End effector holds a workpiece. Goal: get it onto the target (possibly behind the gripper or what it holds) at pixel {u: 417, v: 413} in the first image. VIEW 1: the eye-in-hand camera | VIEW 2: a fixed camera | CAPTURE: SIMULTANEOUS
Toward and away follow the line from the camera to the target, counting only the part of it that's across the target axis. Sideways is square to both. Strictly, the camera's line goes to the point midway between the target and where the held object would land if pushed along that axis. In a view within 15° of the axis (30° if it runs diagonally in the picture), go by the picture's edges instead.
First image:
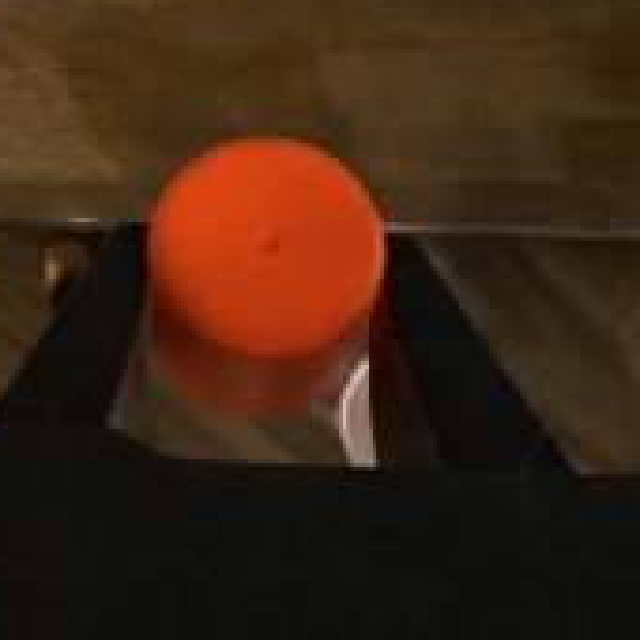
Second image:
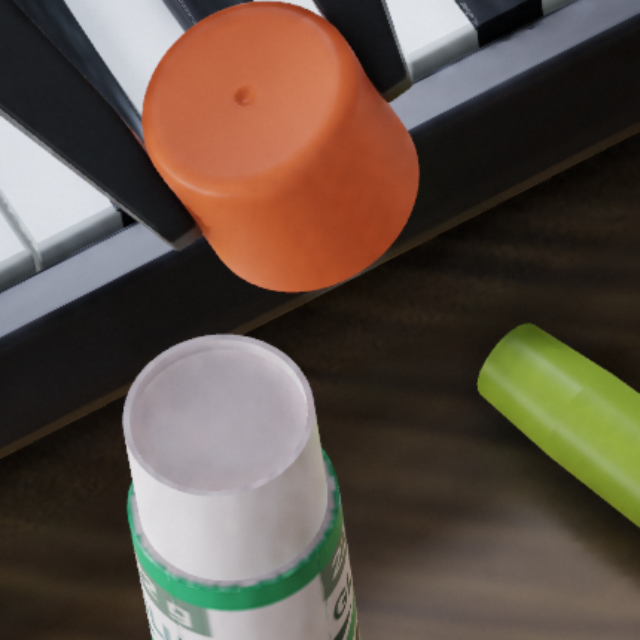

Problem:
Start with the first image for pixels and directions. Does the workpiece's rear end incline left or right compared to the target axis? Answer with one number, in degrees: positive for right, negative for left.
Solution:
13

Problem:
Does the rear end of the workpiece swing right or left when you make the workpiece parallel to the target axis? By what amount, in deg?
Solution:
13 degrees left

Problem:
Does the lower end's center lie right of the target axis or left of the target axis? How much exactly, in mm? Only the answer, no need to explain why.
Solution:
12.9 mm left

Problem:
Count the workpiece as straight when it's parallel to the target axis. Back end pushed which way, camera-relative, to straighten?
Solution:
Away from the camera.

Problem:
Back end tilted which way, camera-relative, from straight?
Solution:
Toward the camera.

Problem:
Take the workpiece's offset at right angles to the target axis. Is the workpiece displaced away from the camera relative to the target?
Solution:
Yes

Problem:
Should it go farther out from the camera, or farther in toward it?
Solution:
Farther in toward the camera, 8.1 mm.
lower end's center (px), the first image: (256, 311)
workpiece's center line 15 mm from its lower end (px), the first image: (263, 268)
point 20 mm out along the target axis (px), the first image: (399, 367)
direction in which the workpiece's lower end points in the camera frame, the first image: [-0.05, 0.46, 0.89]
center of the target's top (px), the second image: (218, 414)
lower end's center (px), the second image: (311, 191)
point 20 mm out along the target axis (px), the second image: (202, 321)
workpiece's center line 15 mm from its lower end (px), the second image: (269, 130)
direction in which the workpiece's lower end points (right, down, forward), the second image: [0.35, 0.44, 0.83]
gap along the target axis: 37.1 mm
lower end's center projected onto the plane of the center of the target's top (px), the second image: (336, 369)
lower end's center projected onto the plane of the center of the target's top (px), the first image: (311, 404)

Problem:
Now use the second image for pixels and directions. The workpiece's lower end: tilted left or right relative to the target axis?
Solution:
right

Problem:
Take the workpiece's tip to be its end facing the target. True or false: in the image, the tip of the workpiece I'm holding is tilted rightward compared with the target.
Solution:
True
